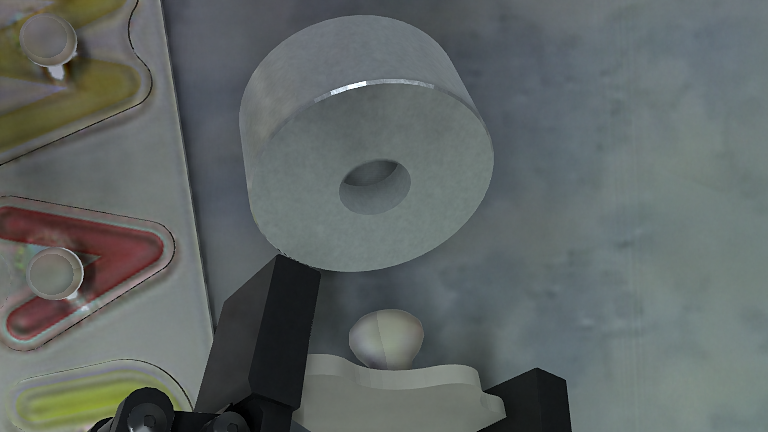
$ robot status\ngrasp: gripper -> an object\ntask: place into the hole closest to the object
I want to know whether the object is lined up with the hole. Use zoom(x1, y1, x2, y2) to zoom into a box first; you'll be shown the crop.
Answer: zoom(250, 62, 620, 432)
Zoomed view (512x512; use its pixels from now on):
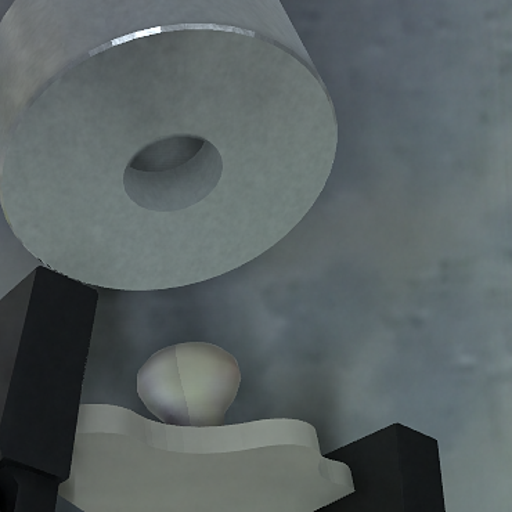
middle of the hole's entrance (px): [173, 174]
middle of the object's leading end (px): [184, 353]
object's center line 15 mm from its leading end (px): [202, 472]
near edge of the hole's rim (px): [162, 136]
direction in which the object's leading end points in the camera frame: [-0.13, -0.82, 0.55]
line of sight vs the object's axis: 64 deg
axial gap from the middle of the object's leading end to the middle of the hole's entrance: 34 mm
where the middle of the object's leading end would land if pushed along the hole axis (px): [133, 171]
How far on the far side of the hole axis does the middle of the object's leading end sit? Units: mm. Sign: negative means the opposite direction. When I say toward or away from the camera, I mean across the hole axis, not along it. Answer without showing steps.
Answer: -3
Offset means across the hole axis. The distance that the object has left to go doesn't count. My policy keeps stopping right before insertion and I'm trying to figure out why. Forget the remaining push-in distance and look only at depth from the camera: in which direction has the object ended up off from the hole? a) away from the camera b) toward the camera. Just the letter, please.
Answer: b
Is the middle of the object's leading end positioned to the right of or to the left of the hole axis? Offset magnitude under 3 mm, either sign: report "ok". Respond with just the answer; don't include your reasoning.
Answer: left
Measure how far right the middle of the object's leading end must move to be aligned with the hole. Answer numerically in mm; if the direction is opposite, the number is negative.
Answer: 5
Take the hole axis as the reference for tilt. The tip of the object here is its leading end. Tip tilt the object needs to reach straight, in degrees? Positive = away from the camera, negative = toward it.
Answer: +11°
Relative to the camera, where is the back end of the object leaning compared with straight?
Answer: Away from the camera
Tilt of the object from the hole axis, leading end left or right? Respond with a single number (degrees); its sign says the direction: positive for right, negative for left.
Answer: 7
